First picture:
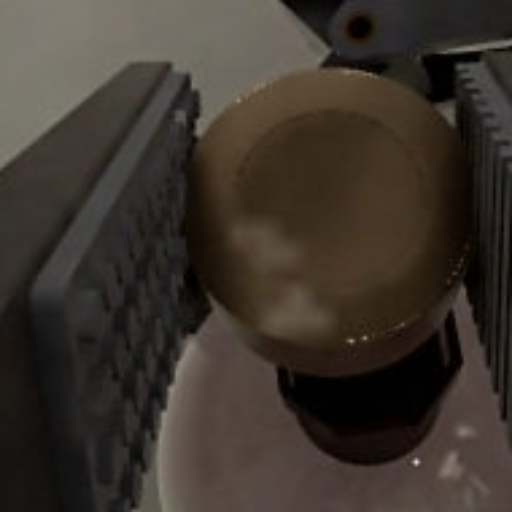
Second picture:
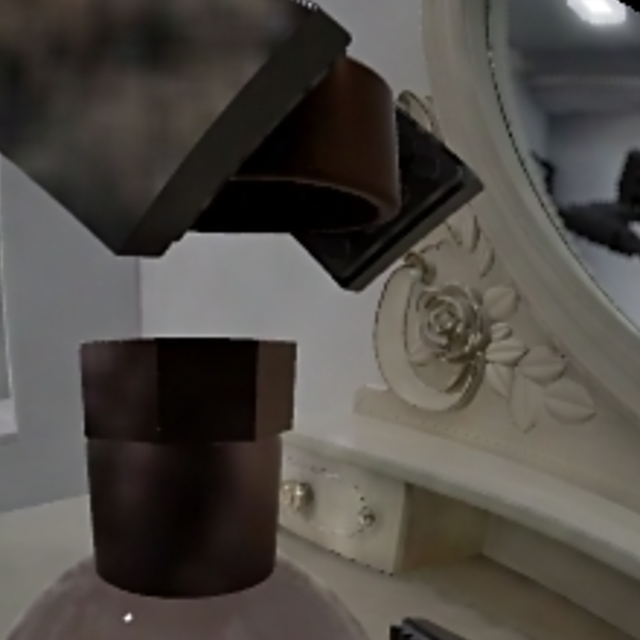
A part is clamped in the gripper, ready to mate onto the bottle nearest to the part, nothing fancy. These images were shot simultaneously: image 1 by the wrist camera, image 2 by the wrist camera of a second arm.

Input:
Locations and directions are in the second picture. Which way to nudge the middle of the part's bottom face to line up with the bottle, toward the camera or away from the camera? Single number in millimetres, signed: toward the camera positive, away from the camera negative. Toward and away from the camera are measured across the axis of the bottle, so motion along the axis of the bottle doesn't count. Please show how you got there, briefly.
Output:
The second picture: leading end at [253, 211], bottle at [183, 337]
The first picture: leading end at [333, 246], bottle at [366, 338]
Let g be the gap along the axis, d the offset away from the second picture's camera, and s the offset to the right in the second picture
s ≈ 7.3 mm
In the second picture it looks 14.3 mm out along the axis: 1.0 g + 0.01 d = 14.3
In the first picture it looks -3.4 mm across the axis (right is positive): -0.79 d - 0.61 s = -3.4
Solving: g = 14.3 mm, d = -1.3 mm
Final answer: -1.3

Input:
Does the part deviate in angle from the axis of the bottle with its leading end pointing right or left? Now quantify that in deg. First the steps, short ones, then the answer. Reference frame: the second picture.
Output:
Leading end at [253, 211]
10 mm back along its center line: [250, 129]
If it were straight, that would be at [253, 128]
The difference has a component of 3.1 px left
At about 9.97 px/mm, that's 3.1 / 9.97 = 0.3 mm
Its top leans asin(0.3 / 10) = 2° that way, so its leading end points right
Final answer: 2 degrees right

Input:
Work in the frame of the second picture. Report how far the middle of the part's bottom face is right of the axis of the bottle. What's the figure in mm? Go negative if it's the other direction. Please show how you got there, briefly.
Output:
Leading end at [253, 211], bottle at [183, 337]
Gap along the axis ≈ 14.3 mm
Pushed straight on, it lands at [252, 338]
Its miss has a component of 69.7 px right
Scale that way ≈ 9.54 px/mm
Offset = 69.7 / 9.54 = 7.3 mm
Final answer: 7.3
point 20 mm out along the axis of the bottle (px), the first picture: [365, 286]
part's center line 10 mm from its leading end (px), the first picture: [330, 214]
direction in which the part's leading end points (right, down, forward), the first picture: [0.00, 0.36, 0.93]
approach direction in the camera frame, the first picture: [0.01, 0.39, 0.92]
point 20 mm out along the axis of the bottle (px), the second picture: [181, 166]
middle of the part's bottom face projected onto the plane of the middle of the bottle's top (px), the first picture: [337, 287]
